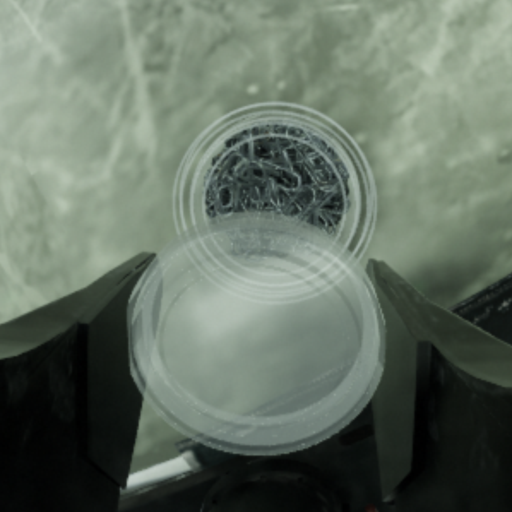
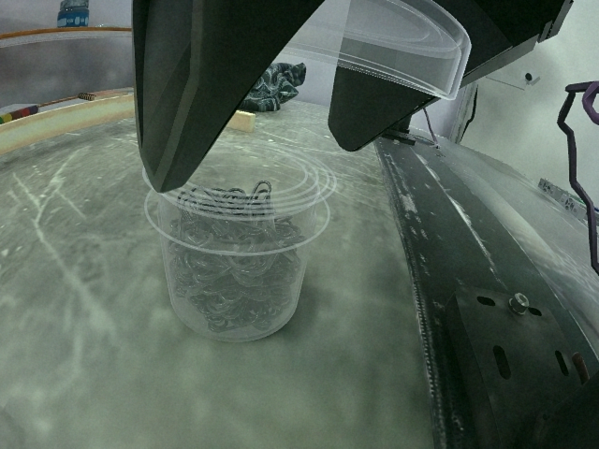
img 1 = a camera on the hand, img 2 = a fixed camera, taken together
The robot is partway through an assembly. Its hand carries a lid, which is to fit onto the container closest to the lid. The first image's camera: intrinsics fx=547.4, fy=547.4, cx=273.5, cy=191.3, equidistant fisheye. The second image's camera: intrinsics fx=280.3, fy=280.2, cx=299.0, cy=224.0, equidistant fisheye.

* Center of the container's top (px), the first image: (274, 206)
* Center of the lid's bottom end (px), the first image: (256, 330)
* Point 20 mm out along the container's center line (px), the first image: (270, 221)
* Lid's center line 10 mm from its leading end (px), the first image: (253, 350)
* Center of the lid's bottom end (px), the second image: (316, 58)
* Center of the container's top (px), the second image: (240, 163)
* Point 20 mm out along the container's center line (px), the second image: (247, 97)
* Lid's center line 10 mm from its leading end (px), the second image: (327, 15)
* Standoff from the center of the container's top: 32.9 mm
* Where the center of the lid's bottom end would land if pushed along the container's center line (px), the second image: (292, 194)
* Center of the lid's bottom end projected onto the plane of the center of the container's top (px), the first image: (264, 286)
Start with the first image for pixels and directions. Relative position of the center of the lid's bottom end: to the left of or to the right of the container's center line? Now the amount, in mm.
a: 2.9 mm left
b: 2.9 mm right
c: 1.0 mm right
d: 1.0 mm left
a
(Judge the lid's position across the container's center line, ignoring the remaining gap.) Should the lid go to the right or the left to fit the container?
It should go to the right.
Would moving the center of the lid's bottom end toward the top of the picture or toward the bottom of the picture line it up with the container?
Up
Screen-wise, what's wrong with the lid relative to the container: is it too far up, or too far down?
It's too far down on the screen.
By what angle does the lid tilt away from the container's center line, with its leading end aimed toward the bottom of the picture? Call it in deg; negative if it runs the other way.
-4
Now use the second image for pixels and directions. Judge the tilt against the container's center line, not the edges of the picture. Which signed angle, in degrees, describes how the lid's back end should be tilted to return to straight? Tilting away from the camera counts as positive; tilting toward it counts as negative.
+3°
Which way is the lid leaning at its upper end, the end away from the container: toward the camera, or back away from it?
Toward the camera
